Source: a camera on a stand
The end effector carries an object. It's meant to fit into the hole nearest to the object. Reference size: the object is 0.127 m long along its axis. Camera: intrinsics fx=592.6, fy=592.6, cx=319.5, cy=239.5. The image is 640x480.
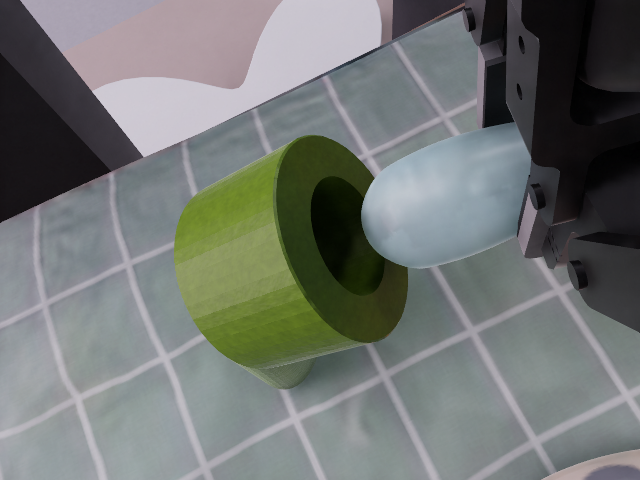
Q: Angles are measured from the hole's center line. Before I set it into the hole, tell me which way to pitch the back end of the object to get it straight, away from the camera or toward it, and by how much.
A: Toward the camera by 13°

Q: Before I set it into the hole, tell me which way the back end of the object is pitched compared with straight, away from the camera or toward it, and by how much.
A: Away from the camera by 13°

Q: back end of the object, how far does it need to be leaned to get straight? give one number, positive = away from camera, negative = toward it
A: -13°

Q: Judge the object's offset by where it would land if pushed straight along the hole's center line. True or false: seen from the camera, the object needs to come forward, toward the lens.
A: True

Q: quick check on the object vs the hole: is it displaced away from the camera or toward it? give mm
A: away from the camera, 2 mm

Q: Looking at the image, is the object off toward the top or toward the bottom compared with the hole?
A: It's off toward the bottom of the image.

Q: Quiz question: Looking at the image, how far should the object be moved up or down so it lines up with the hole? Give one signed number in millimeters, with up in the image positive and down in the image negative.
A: +1 mm

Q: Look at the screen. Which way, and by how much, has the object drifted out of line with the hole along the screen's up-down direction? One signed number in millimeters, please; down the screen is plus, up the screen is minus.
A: +1 mm
